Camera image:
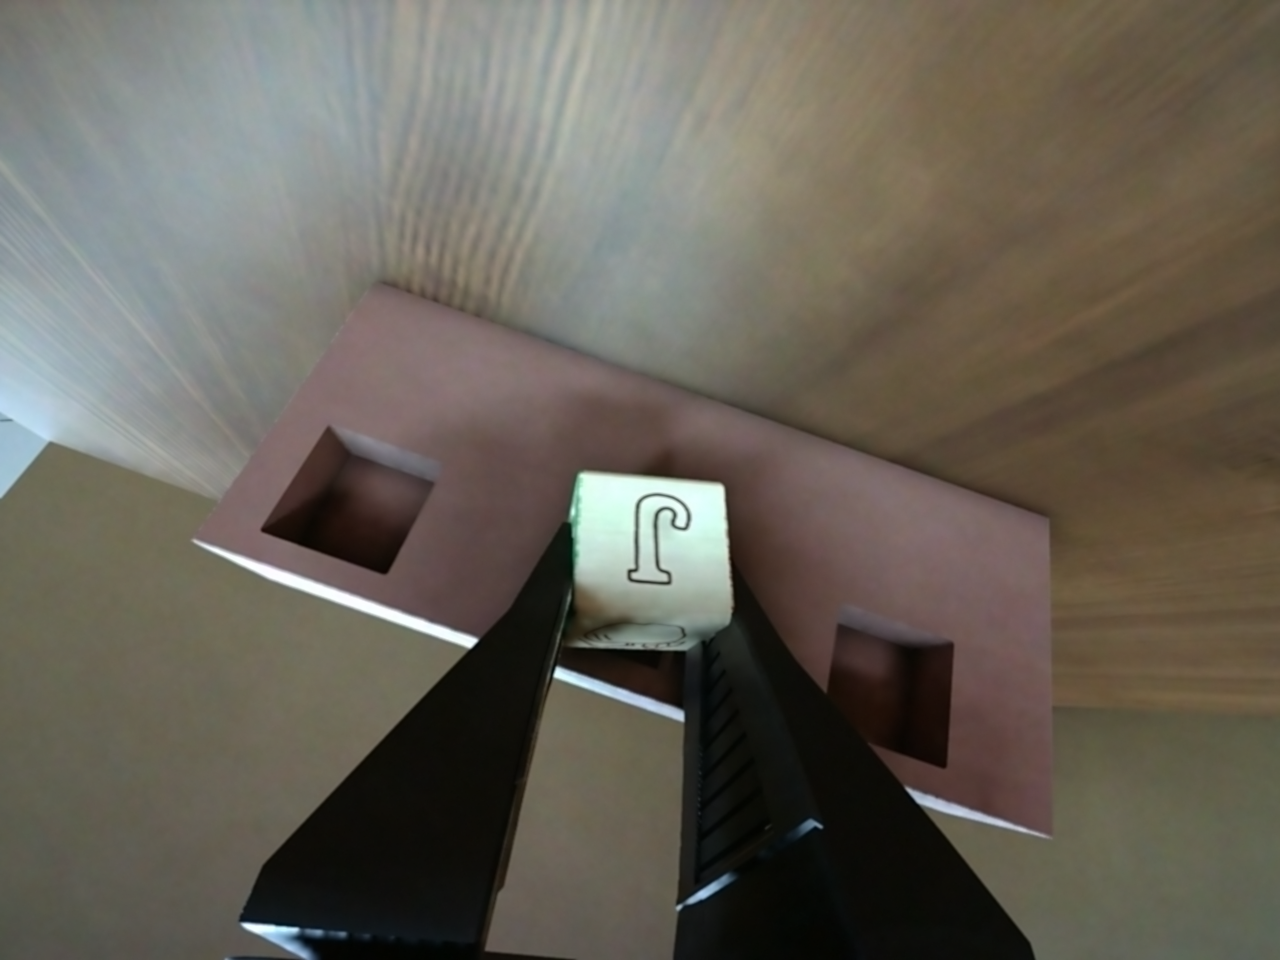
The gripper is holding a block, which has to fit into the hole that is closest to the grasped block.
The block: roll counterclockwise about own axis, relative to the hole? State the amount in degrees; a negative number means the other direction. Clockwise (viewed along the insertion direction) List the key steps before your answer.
Across its leading end, its midline runs from [563, 582] to [689, 588]
Matched to the hole, that would run from [567, 563] to [687, 606]
So it's rolled about 17° counterclockwise
=> 17
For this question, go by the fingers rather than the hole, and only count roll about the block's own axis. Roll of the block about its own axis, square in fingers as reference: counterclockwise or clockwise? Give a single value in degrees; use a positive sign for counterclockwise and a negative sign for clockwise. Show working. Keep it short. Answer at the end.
Across its leading end, its midline runs from [563, 582] to [689, 588]
Square in the fingers, that would run from [564, 573] to [689, 596]
So it's rolled about 7° counterclockwise
=> 7
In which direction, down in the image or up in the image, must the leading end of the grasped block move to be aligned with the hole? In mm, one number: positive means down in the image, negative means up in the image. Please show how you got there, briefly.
Leading end at [627, 585], hole at [625, 589]
Gap along the axis ≈ 4.0 mm
Pushed straight in, it lands at [625, 588]
Its miss has a component of 0.4 px up in the image
Scale that way ≈ 4.09 px/mm
Offset = 0.4 / 4.09 = 0.1 mm
=> 0.1
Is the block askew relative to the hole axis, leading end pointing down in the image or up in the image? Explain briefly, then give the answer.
Leading end at [627, 585]
20 mm back along its center line: [644, 558]
If it were straight, that would be at [639, 564]
The difference has a component of 6.6 px up in the image
At about 4.77 px/mm, that's 6.6 / 4.77 = 1.4 mm
Its rear end leans asin(1.4 / 20) = 4° that way, so its leading end points down in the image
=> Down
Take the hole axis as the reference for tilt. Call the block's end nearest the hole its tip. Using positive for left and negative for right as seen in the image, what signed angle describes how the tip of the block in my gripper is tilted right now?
3°
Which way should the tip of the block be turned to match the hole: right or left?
Right
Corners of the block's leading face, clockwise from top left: [567, 523], [686, 531], [692, 651], [559, 647]
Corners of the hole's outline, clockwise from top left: [585, 512], [701, 553], [668, 673], [541, 629]
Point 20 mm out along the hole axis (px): [636, 569]
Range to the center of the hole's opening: 13.7 cm
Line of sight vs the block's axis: 19°
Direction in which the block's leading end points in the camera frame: [-0.20, 0.45, 0.87]
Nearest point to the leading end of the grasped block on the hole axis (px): [627, 585]
